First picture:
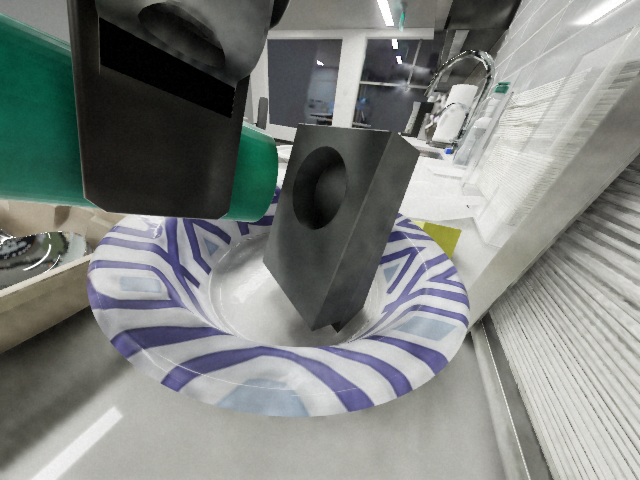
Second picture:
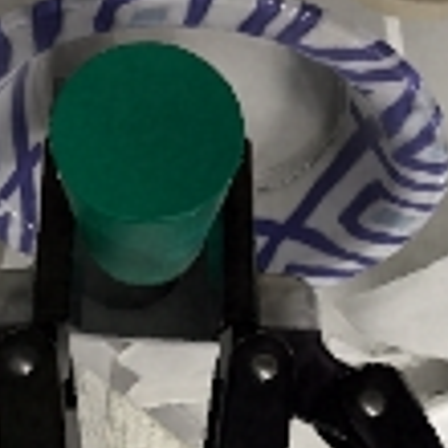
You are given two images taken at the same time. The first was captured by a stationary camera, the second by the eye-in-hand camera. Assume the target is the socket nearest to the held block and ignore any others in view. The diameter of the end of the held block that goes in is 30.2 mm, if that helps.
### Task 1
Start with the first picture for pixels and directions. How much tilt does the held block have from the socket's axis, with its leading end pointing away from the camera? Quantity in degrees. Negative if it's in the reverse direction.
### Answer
1
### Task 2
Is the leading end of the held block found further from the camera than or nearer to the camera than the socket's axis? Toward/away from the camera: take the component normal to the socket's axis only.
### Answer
Further
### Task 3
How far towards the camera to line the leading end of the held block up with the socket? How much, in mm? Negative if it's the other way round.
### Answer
4.0
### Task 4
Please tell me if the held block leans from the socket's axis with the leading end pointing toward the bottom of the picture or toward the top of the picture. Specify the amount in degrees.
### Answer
0°
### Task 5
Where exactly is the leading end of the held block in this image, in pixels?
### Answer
[256, 178]
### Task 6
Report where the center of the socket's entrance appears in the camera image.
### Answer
[315, 189]
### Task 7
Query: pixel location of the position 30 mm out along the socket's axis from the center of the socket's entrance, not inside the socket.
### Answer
[238, 168]
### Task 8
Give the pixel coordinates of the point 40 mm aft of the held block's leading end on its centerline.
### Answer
[64, 129]
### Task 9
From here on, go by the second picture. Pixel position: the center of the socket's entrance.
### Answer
[126, 252]
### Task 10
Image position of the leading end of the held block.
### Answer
[143, 225]
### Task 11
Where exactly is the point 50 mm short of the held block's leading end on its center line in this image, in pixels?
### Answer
[149, 150]
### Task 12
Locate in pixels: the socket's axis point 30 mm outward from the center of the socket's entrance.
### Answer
[128, 224]
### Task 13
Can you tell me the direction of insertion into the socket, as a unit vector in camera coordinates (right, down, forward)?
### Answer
[-0.04, 0.22, 0.97]
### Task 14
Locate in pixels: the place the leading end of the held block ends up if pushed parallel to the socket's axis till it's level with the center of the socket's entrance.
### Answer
[140, 245]
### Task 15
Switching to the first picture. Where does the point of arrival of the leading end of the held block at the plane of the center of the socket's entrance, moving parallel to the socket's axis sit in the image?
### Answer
[308, 191]
